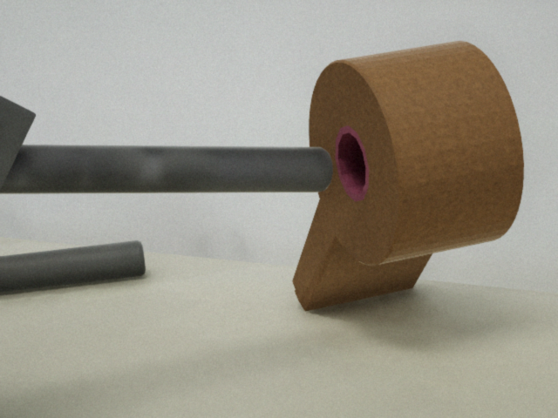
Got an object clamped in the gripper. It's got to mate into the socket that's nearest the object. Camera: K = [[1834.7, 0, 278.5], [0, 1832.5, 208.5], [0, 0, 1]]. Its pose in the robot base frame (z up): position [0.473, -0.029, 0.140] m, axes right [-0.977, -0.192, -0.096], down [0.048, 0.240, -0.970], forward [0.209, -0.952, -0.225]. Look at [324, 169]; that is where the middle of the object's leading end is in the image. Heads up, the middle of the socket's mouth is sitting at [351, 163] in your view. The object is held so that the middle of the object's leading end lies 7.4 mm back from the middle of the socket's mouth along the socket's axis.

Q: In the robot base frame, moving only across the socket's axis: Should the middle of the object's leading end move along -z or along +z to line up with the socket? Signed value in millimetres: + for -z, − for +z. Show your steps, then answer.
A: Move toward the bottom of the picture ≈ -0.2 mm, along [-0.13, 0.18, -0.97]
Move to the far side ≈ 0.1 mm, along [0.55, -0.80, -0.22]
z: -0.2 × -0.97 + 0.1 × -0.22 = 0.2 mm
Answer: -0.2

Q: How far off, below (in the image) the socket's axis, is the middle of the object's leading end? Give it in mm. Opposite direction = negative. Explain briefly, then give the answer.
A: Leading end at [324, 169], socket at [351, 163]
Gap along the axis ≈ 7.4 mm
Pushed straight in, it lands at [352, 164]
Its miss has a component of 1.0 px toward the bottom of the picture
Scale that way ≈ 4.06 px/mm
Offset = 1.0 / 4.06 = 0.2 mm
Answer: 0.2

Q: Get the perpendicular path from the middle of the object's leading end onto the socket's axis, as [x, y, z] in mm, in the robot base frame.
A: [0.1, -0.1, 0.2]

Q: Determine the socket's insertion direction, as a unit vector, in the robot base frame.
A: [-0.82, -0.57, 0.00]

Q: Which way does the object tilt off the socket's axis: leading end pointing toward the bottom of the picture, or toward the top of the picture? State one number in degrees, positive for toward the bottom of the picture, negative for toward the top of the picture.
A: 9

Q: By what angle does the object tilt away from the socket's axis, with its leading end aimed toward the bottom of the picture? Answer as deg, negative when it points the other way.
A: 9

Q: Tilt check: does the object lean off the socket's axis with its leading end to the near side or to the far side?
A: Far side

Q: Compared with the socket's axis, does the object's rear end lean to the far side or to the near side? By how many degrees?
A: 7° to the near side

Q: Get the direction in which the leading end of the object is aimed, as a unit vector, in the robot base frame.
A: [-0.76, -0.62, -0.18]

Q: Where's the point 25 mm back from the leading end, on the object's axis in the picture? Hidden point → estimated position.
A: [233, 169]

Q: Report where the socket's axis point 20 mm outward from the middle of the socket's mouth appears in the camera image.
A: [277, 177]

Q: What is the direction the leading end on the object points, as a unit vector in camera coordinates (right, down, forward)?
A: [0.88, -0.01, 0.47]

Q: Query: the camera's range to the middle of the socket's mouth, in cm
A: 45.2 cm

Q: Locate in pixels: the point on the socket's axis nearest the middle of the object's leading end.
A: [324, 168]
